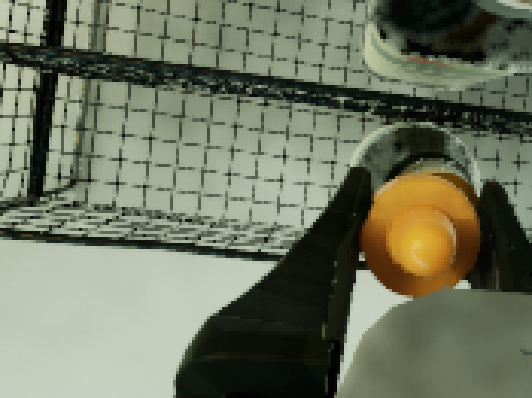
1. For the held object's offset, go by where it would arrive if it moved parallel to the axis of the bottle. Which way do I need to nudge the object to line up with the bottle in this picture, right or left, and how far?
Right, 10 mm
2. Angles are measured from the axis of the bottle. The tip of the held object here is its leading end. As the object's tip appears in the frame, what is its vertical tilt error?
Tip tilted down
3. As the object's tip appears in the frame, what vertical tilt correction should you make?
Tip tilted up
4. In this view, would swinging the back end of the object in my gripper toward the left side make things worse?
Yes
